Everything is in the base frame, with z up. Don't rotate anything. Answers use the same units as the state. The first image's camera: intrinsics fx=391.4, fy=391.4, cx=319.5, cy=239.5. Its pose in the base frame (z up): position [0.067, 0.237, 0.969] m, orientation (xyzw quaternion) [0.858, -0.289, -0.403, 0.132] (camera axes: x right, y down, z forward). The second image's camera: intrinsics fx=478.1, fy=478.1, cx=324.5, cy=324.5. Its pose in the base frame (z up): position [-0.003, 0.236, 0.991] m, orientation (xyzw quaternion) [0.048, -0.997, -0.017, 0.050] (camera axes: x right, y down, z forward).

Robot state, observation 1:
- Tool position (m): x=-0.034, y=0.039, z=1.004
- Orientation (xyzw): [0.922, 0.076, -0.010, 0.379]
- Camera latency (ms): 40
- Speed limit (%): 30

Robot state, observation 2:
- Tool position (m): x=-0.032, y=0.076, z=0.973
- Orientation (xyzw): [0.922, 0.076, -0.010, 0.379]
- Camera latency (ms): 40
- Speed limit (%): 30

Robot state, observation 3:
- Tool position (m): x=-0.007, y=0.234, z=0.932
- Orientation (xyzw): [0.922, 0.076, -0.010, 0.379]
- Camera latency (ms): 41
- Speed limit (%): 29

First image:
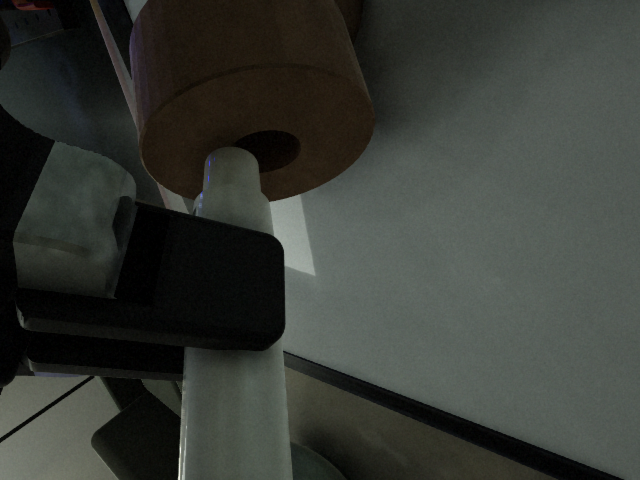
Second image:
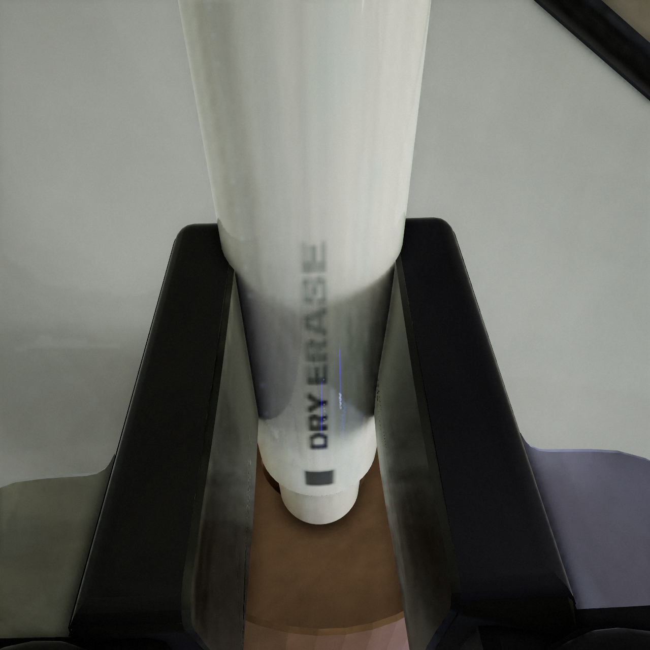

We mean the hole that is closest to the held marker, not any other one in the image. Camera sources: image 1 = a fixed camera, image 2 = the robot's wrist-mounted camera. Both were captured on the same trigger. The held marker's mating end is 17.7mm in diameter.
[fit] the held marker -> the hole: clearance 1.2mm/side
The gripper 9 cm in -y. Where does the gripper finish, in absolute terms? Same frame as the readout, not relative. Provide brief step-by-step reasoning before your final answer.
Now at x=-0.007, y=0.234, z=0.932
Move by x=0.000, y=-0.090, z=0.000
x: -0.007 + 0.000 = -0.007
y: 0.234 - 0.090 = 0.144
z: 0.932 + 0.000 = 0.932
Final answer: x=-0.007, y=0.144, z=0.932
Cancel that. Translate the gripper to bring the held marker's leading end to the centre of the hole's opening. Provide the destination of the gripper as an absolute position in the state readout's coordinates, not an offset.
x=-0.007, y=0.233, z=0.921
